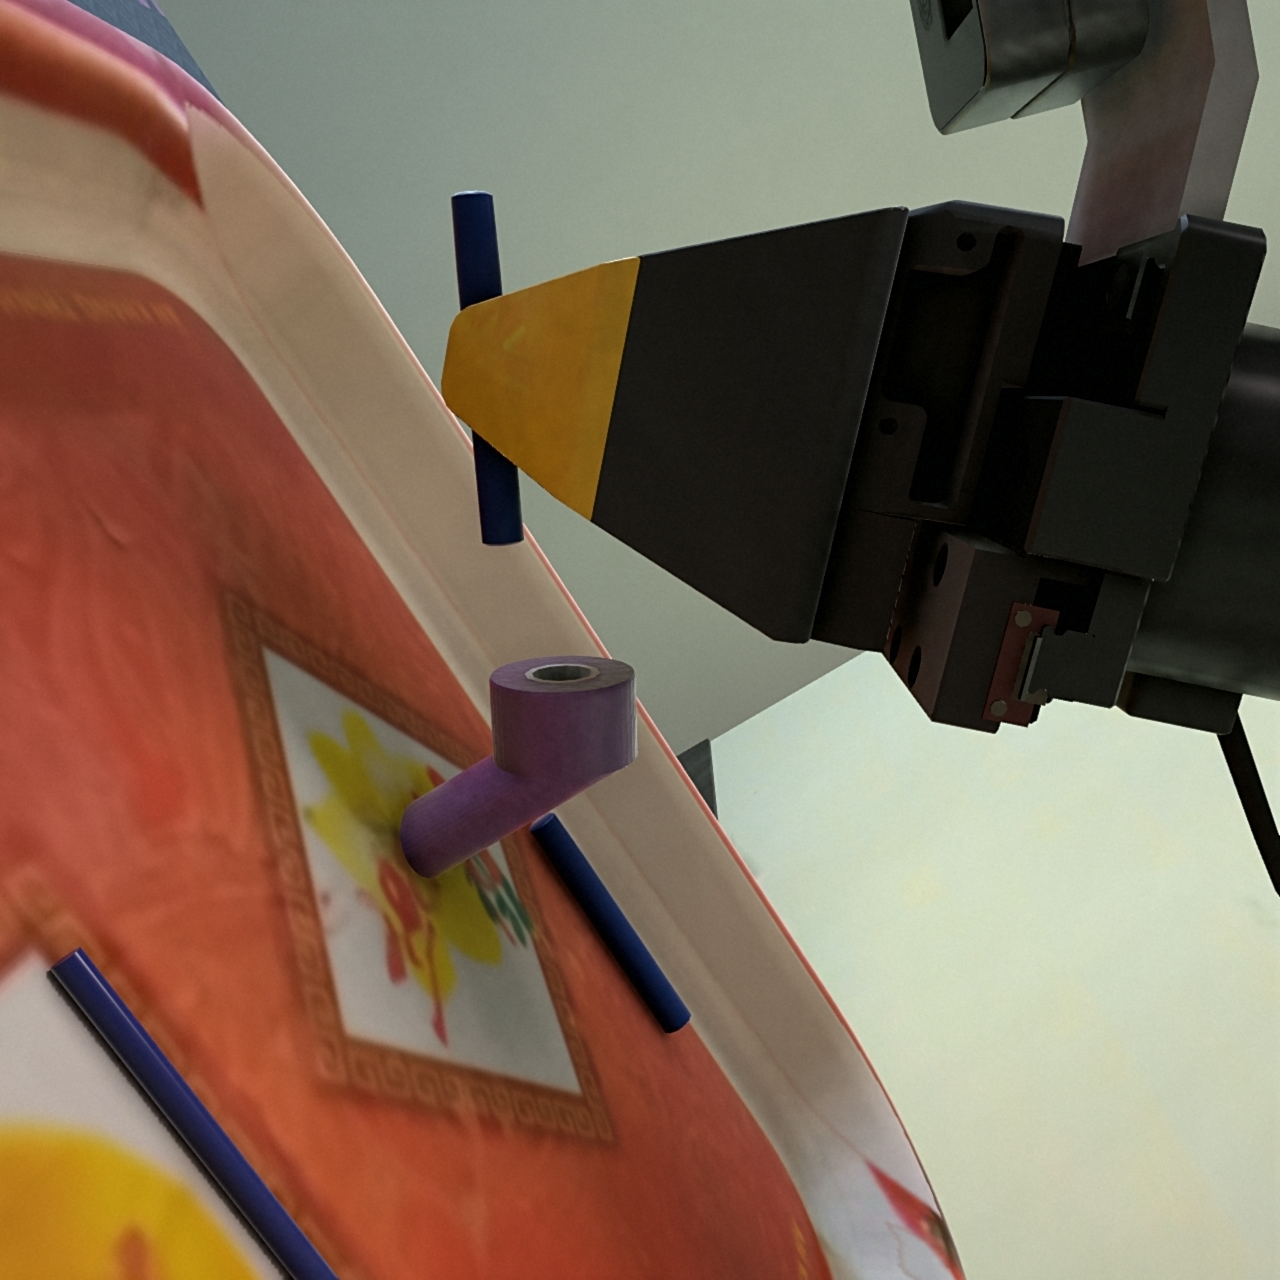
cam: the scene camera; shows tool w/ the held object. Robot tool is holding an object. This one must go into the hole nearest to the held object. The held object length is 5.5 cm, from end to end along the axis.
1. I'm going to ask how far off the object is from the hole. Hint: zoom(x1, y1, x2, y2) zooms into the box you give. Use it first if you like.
zoom(340, 420, 640, 720)
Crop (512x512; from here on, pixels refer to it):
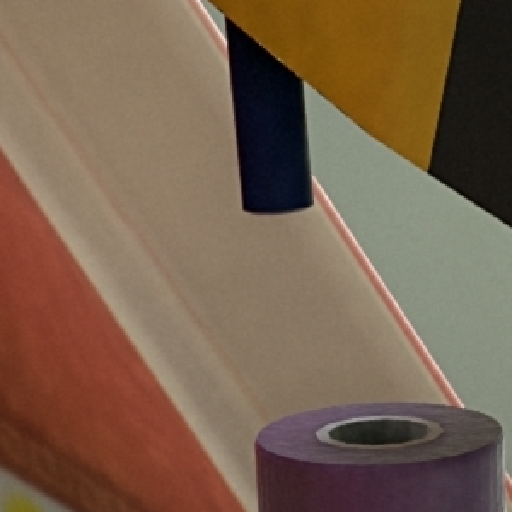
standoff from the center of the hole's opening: 20.9 mm

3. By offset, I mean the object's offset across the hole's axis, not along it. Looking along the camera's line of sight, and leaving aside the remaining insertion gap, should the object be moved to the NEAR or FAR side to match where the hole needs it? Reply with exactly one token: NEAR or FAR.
NEAR

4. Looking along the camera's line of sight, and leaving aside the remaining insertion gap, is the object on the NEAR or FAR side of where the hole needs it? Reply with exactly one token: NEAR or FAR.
FAR
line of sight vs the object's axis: 83.6°

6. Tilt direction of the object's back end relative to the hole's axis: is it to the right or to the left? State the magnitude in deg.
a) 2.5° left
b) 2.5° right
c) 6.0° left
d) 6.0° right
a

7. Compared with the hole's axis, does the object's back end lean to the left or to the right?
left
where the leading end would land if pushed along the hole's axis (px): (288, 420)

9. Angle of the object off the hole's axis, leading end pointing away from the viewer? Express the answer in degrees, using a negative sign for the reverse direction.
-1.9
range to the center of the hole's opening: 19.9 cm
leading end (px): (278, 211)
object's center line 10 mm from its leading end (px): (269, 108)

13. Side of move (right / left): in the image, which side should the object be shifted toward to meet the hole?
Right

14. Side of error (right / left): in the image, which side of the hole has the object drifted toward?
Left
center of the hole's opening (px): (379, 431)
